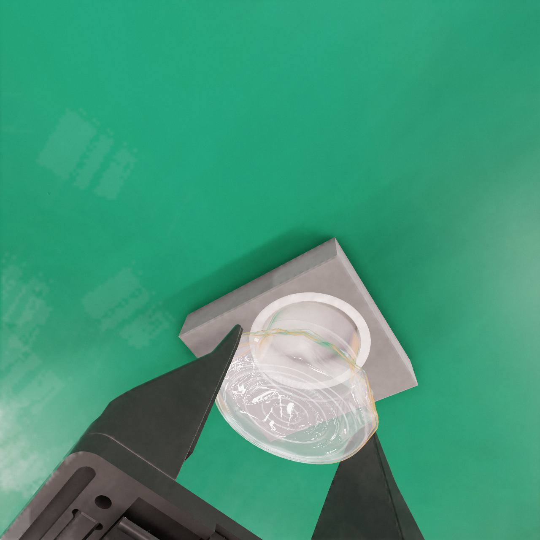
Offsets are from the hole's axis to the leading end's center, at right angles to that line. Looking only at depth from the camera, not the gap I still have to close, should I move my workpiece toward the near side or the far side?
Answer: Toward the far side.
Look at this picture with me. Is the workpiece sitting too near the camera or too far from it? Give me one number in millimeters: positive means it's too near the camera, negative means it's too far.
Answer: +11 mm
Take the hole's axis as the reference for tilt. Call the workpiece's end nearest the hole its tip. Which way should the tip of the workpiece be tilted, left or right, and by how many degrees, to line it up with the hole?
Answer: Left, 15 degrees
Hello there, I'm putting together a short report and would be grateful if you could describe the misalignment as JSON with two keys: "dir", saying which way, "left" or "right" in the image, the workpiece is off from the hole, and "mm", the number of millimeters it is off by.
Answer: {"dir": "right", "mm": 2}
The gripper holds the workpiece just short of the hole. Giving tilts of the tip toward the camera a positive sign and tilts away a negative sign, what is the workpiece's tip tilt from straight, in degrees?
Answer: +7°
